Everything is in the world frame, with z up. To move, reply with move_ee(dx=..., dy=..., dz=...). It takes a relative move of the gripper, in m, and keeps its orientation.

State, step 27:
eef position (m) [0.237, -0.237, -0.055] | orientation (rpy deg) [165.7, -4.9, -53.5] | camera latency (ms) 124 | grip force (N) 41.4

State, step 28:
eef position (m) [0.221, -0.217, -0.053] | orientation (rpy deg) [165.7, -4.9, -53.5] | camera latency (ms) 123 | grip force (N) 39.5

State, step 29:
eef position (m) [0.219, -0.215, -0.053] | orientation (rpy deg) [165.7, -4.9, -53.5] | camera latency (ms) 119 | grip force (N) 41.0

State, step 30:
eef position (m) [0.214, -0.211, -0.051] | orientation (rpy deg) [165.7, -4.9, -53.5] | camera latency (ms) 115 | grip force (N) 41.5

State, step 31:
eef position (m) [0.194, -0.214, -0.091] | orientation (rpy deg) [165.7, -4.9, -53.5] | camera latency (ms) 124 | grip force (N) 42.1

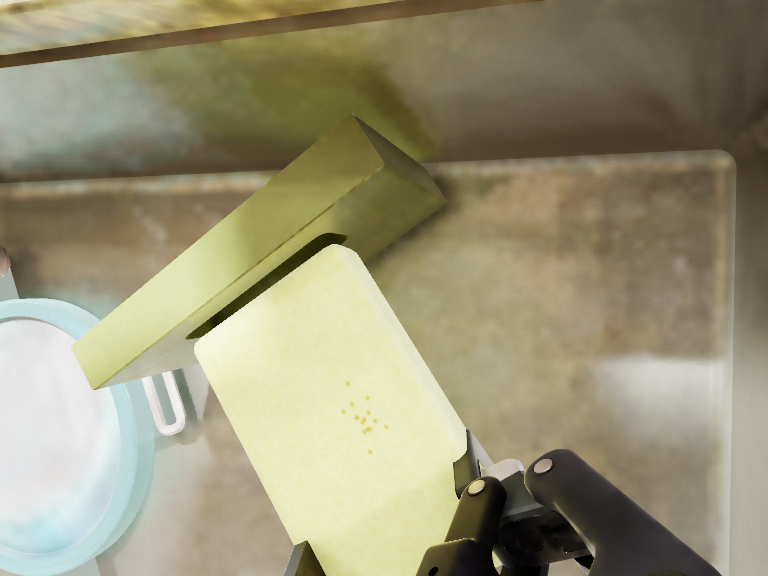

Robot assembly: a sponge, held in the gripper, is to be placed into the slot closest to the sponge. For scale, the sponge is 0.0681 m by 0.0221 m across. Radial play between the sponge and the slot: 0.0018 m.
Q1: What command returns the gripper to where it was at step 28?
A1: move_ee(dx=0.027, dy=-0.003, dz=0.038)
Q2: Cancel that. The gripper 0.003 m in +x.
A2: move_ee(dx=0.003, dy=0.000, dz=0.000)
